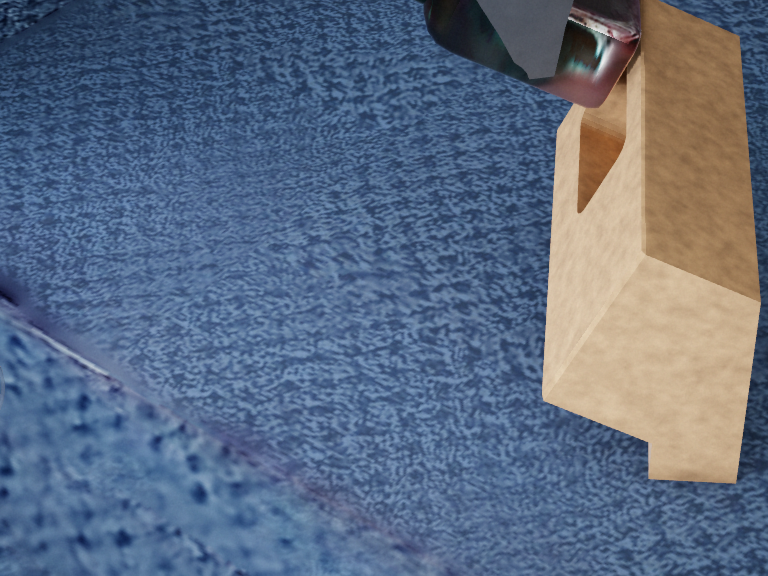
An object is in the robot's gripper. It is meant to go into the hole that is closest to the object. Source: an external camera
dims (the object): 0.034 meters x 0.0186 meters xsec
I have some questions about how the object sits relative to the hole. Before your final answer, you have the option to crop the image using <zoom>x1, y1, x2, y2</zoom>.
<zoom>428, 0, 768, 340</zoom>
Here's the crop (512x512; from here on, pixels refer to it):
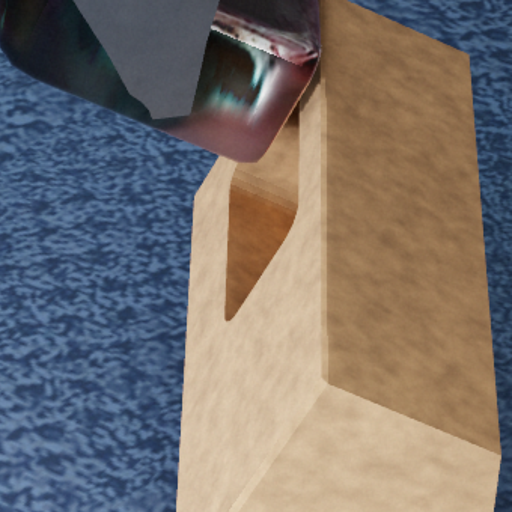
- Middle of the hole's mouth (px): (262, 194)
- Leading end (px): (286, 55)
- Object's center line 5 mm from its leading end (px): (252, 41)
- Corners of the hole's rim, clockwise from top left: (299, 62), (298, 218), (223, 333), (230, 173)
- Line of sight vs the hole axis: 75°
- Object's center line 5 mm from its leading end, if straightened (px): (252, 40)
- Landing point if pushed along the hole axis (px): (295, 59)
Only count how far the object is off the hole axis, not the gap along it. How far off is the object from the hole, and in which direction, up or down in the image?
17 mm up
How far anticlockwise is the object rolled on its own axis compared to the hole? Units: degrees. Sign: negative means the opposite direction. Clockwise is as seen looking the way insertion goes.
2
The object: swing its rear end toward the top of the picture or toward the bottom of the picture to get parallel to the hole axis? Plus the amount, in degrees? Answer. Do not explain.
Up, 1°
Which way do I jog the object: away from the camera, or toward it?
toward
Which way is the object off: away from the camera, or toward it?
away
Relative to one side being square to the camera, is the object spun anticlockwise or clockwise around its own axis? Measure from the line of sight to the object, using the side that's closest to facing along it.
Clockwise
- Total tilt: 1°
